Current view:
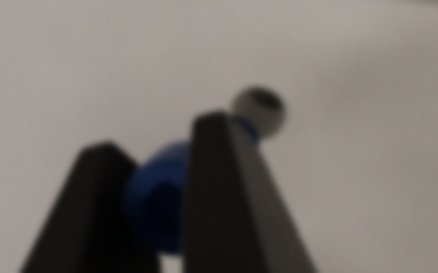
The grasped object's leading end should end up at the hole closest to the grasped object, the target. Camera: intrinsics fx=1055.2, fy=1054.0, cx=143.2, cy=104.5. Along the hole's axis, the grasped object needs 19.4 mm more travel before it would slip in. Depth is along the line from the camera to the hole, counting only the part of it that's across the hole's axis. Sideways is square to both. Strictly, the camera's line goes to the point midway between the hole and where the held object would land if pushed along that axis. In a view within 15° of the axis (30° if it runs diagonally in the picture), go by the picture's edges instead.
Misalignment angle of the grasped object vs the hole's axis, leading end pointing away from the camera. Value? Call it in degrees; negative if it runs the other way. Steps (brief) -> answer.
Leading end at [232, 141]
20 mm back along its center line: [190, 188]
If it were straight, that would be at [199, 200]
The difference has a component of 6.3 px towards the camera
At about 6.86 px/mm, that's 6.3 / 6.86 = 0.9 mm
Its tail end leans asin(0.9 / 20) = 3° that way, so its leading end points away from the camera
Answer: 3
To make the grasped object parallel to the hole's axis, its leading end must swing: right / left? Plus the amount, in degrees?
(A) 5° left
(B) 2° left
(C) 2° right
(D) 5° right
A
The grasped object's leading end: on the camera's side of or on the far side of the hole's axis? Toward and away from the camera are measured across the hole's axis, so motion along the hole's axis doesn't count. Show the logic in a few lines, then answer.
Leading end at [232, 141], hole at [257, 113]
Gap along the axis ≈ 19.4 mm
Pushed straight in, it lands at [256, 95]
Its miss has a component of 15.5 px towards the camera
Scale that way ≈ 5.7 px/mm
Offset = 15.5 / 5.7 = 2.7 mm
Answer: Camera's side
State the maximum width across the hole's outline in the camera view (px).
56
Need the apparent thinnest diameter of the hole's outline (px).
51
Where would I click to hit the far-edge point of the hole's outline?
[245, 136]
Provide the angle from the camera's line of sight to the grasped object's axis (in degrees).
23
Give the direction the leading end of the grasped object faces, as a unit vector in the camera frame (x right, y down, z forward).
[0.34, -0.27, 0.90]
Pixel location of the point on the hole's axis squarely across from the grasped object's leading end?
[233, 161]
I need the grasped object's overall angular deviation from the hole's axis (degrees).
6
